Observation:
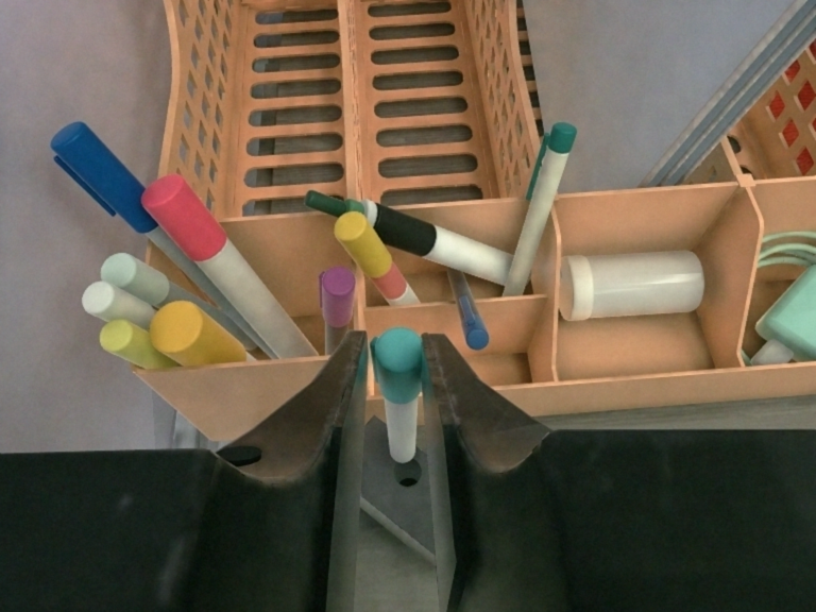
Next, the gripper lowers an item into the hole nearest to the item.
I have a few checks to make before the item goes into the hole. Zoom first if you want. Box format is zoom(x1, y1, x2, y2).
zoom(340, 400, 470, 530)
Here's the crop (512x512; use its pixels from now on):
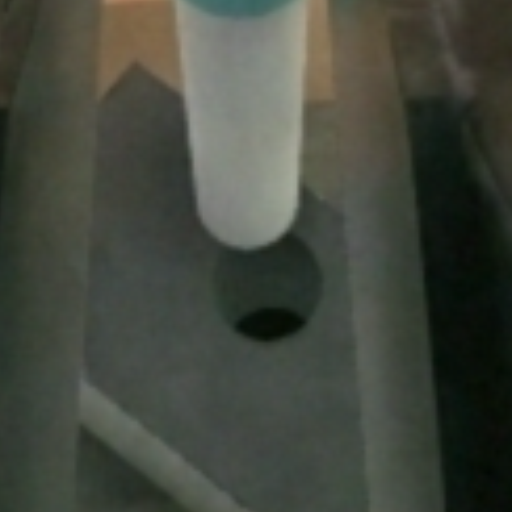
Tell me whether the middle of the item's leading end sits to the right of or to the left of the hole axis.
Left
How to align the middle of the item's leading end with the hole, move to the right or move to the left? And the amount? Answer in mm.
Right, 2 mm
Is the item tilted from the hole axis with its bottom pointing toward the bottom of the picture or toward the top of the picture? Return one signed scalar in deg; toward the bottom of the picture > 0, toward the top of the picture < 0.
-2
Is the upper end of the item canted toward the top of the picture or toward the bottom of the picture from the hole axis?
Down
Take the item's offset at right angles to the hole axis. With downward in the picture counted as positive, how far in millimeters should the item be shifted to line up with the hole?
+8 mm
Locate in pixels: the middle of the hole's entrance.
(266, 283)
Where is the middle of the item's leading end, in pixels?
(247, 200)
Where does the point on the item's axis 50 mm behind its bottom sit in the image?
(243, 62)
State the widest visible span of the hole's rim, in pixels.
114 px
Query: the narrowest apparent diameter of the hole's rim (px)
113 px
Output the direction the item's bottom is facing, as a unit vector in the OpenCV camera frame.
[0.00, 0.44, 0.90]
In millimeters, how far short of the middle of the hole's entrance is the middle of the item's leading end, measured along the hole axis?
Can't tell exactly from nearly end-on: roughly 0 to 13 mm. A look from the side would settle it.
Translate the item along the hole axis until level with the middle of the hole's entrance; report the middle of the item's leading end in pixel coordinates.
(247, 206)
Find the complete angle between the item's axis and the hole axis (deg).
2 degrees
